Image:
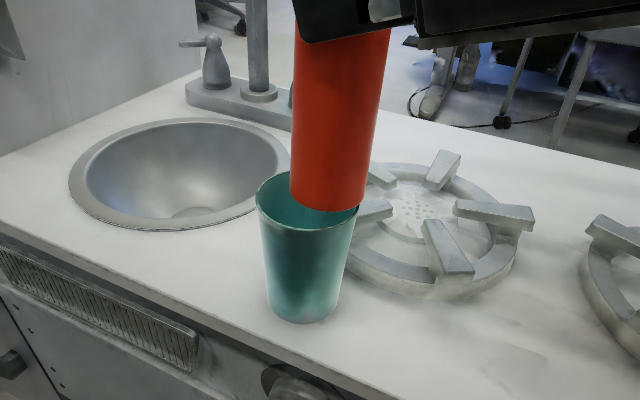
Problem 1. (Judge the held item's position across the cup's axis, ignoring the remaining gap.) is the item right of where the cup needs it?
yes
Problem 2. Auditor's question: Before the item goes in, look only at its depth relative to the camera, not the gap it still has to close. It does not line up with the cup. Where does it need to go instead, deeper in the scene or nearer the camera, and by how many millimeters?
Nearer the camera, 2.0 mm
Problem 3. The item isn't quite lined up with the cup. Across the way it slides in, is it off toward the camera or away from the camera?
away
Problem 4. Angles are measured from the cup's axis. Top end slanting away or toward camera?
away
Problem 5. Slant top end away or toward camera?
toward
